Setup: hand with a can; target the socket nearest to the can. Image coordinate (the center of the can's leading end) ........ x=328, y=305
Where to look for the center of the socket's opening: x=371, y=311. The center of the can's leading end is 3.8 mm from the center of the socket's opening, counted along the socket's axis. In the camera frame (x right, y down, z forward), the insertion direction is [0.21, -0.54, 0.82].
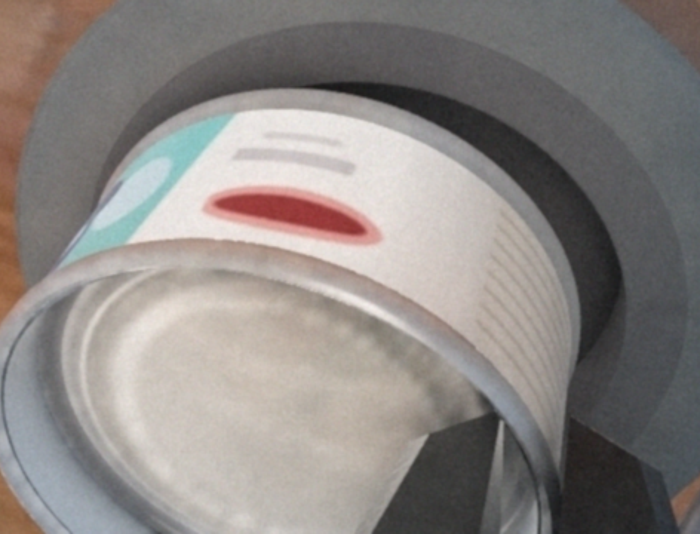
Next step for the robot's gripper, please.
Tilt the can's rear end 5.5 degrees to the near side, pivoting on its leading end. Shift the can 6 mm right and 2 mm to the far side. Then guide it straight in.
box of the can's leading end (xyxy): [98, 85, 580, 472]
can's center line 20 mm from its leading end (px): x=287, y=411
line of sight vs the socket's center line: 36.9 degrees
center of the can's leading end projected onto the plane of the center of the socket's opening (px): x=334, y=289
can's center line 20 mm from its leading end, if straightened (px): x=293, y=401
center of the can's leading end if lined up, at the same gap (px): x=366, y=327
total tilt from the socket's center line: 5.5 degrees
